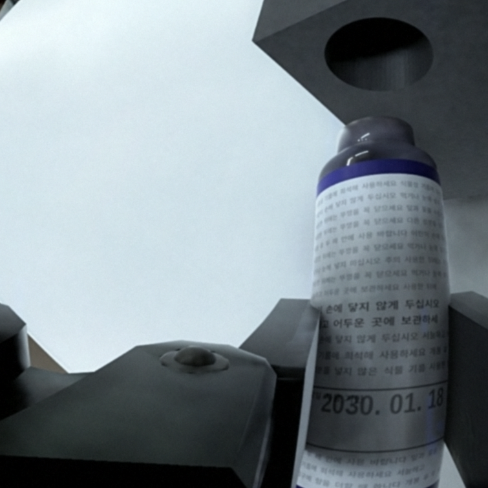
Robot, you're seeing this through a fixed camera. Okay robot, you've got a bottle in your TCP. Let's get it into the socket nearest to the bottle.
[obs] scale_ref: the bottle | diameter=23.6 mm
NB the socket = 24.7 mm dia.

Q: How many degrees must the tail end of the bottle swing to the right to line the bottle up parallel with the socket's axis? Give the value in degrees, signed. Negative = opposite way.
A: -8
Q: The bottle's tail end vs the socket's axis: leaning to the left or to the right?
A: right
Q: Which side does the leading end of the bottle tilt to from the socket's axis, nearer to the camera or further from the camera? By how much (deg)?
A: 2° further
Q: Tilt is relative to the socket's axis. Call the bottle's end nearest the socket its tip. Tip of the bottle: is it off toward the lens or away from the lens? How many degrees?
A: Away from the lens, 2°
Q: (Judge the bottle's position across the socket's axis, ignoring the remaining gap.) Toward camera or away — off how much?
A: 3.9 mm away from the camera.
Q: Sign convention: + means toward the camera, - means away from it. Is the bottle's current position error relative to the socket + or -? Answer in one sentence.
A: The error is -.
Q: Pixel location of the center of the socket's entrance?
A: [378, 58]
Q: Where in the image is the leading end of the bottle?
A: [374, 138]
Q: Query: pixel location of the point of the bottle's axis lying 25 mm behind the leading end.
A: [380, 260]
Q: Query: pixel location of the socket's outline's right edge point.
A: [433, 59]
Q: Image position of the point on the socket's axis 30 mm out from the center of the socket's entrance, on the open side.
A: [371, 186]
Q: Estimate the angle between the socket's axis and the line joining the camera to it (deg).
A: 49
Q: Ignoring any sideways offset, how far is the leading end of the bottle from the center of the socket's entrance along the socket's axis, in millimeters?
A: 17.9 mm
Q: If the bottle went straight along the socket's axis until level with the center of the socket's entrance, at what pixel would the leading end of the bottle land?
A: [377, 69]
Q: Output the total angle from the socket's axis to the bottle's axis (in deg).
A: 8
